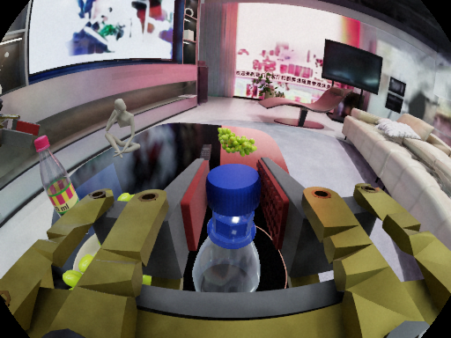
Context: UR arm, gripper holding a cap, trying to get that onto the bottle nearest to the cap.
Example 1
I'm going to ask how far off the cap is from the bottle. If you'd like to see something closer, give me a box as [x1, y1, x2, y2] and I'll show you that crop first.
[190, 150, 290, 250]
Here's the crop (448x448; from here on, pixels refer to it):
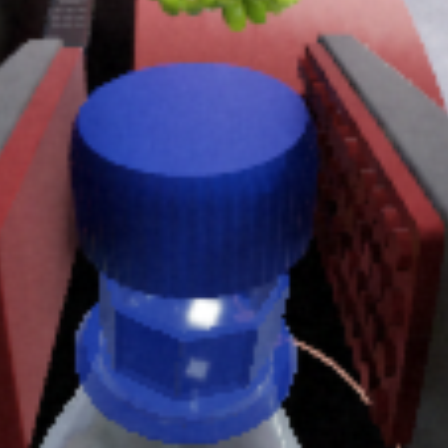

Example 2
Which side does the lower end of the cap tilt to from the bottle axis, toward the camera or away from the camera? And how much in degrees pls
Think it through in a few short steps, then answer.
If it were straight, the cap would be seen about 50° from end-on
It's seen about 53° from end-on
Its rear end leans 53 - 50 = 3° away from the camera, so its lower end points toward the camera
Answer: toward, 3 degrees

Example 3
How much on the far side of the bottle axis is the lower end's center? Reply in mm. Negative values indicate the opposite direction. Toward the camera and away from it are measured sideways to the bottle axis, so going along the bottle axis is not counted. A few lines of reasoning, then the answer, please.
Lower end at (194, 220), bottle at (194, 270)
Gap along the axis ≈ 6.2 mm
Pushed straight on, it lands at (191, 255)
Its miss has a component of 14.7 px away from the camera
Scale that way ≈ 5.15 px/mm
Offset = 14.7 / 5.15 = 2.9 mm
Answer: 2.9

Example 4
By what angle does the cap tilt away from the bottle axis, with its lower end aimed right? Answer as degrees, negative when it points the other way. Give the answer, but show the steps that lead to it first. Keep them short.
Lower end at (194, 220)
10 mm back along its center line: (193, 155)
If it were straight, that would be at (200, 157)
The difference has a component of 7.4 px left
At about 8.27 px/mm, that's 7.4 / 8.27 = 0.9 mm
Its rear end leans asin(0.9 / 10) = 5° that way, so its lower end points right
Answer: 5
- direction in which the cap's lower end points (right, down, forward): [0.04, 0.89, 0.46]
